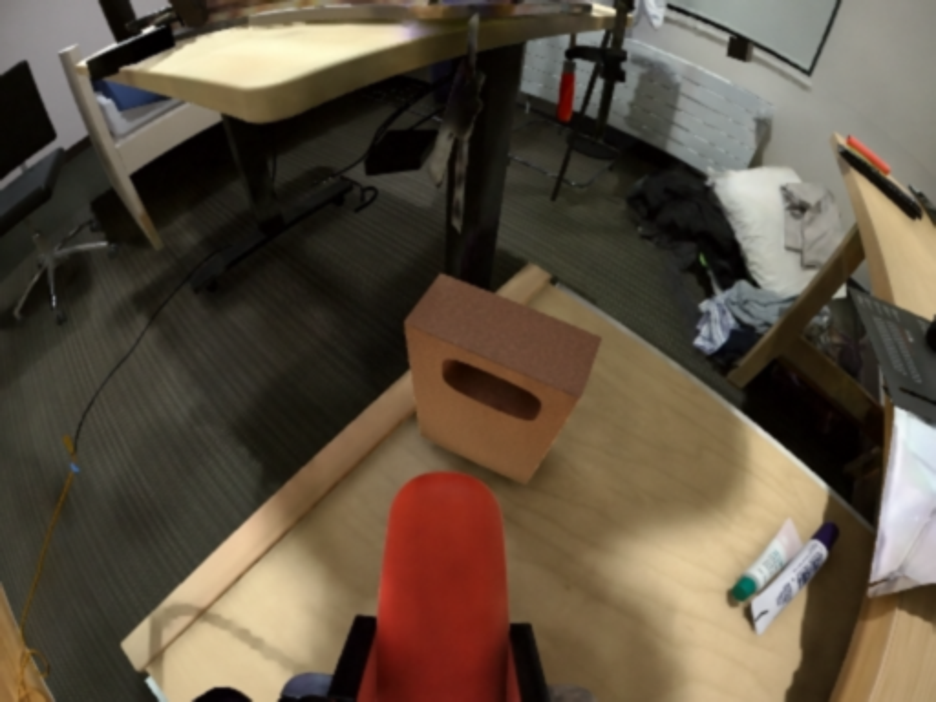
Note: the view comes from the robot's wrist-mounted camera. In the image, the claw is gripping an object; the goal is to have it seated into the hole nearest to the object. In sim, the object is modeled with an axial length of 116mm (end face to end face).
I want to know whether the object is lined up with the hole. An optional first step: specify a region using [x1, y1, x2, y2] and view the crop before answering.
[130, 122, 710, 702]
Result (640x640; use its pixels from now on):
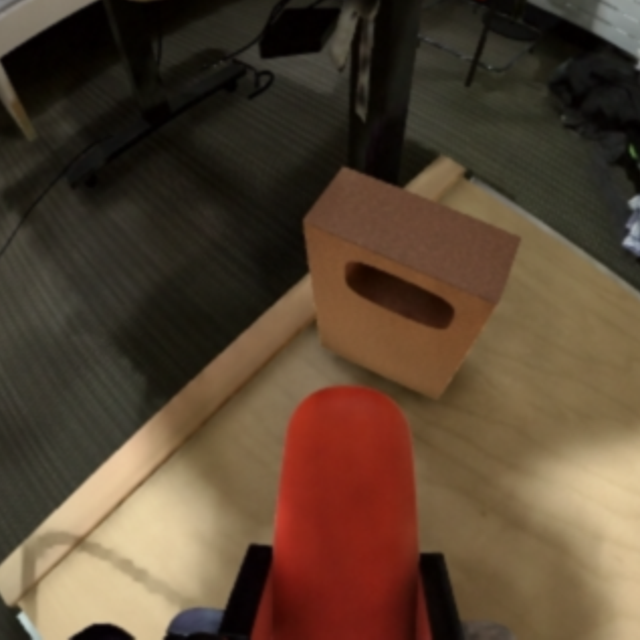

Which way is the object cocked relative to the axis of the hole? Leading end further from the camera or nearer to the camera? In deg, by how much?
Nearer, 8 degrees

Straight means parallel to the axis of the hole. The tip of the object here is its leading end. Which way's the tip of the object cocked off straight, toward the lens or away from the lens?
Toward

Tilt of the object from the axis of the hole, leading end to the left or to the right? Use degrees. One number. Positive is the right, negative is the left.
-26

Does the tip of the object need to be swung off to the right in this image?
Yes.

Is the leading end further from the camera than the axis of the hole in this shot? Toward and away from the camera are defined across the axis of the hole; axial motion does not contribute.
Yes

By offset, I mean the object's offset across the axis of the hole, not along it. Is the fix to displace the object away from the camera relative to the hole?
No
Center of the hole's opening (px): (397, 296)
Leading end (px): (350, 386)
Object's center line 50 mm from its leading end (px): (345, 561)
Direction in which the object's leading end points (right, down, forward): [0.02, -0.92, 0.40]
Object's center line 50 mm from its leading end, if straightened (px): (262, 544)
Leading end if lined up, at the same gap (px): (351, 382)
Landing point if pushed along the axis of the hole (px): (395, 303)
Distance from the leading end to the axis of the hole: 4.6 mm
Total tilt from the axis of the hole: 27 degrees
